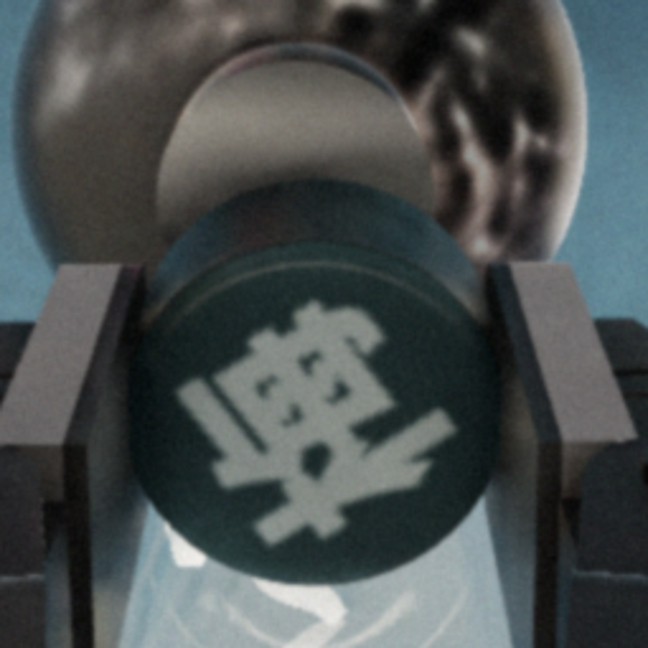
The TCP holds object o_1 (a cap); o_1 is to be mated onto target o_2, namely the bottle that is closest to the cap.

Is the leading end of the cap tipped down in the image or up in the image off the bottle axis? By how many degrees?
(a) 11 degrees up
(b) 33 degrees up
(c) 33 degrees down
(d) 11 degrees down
a
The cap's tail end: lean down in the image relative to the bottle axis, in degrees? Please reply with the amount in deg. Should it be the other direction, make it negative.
11
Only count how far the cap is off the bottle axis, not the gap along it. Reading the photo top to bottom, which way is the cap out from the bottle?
Toward the bottom
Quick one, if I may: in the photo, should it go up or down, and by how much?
Up, 11.5 mm
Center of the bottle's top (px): (296, 199)
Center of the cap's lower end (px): (316, 341)
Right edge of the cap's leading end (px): (491, 341)
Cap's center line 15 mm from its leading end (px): (315, 426)
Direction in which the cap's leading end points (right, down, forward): [-0.01, -0.29, 0.96]
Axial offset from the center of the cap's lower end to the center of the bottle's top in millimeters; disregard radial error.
Can't tell exactly from nearly end-on: roughly 0 to 9 mm. A side view would settle it.
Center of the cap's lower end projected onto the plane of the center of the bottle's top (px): (315, 329)
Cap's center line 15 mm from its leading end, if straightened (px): (317, 389)
